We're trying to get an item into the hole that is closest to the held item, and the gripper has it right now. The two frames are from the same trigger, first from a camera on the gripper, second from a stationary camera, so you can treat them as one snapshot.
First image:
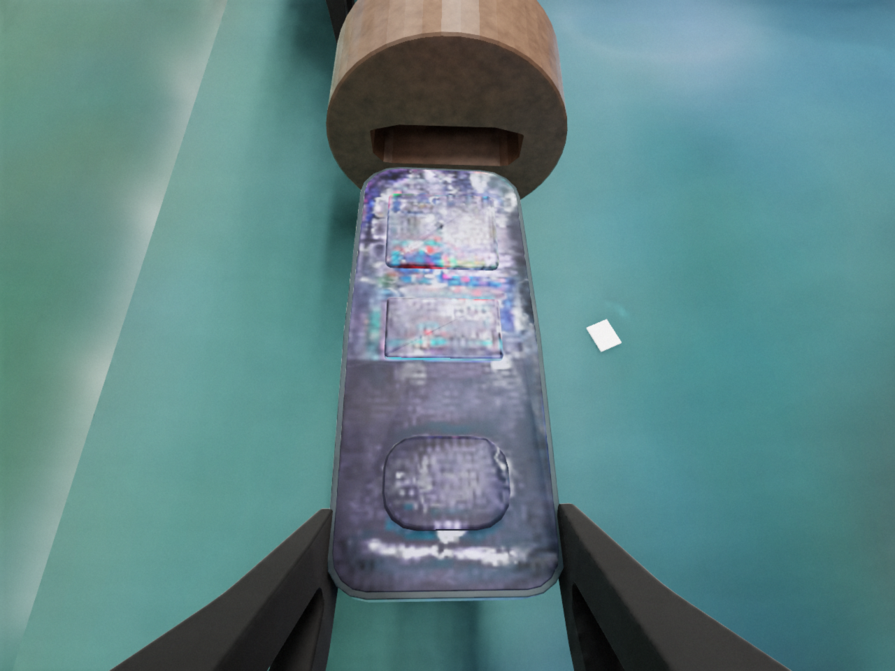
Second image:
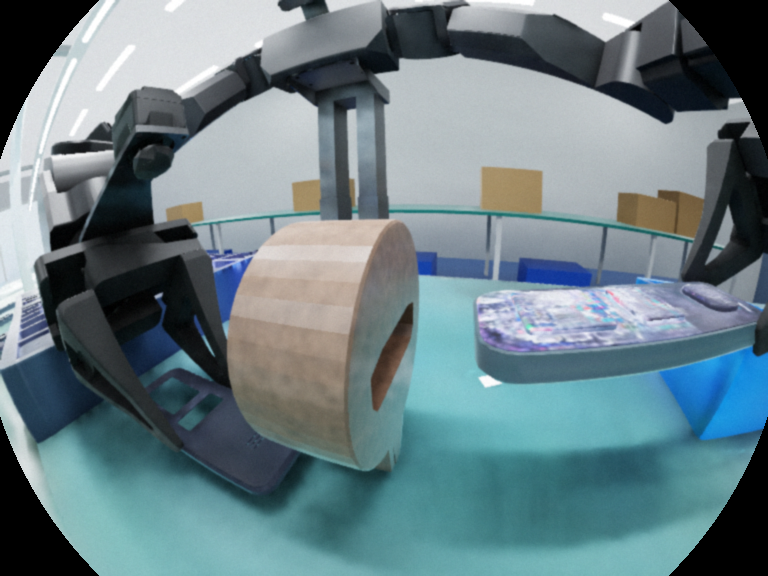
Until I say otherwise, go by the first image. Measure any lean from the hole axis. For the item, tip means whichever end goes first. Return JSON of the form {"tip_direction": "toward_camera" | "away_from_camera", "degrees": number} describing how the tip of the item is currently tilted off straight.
{"tip_direction": "away_from_camera", "degrees": 6}
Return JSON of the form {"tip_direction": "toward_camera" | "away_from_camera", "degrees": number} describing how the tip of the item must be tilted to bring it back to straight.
{"tip_direction": "toward_camera", "degrees": 6}
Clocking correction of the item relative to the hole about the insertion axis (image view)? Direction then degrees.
CCW 2 deg
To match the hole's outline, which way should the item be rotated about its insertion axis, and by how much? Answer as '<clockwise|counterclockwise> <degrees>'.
counterclockwise 2
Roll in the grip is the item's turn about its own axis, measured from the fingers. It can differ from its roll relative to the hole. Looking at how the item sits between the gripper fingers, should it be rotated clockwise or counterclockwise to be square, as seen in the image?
Counterclockwise
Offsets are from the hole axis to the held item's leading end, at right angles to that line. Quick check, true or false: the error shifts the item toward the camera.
True
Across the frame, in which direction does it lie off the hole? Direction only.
left
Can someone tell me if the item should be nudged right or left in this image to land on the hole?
It should be nudged right.
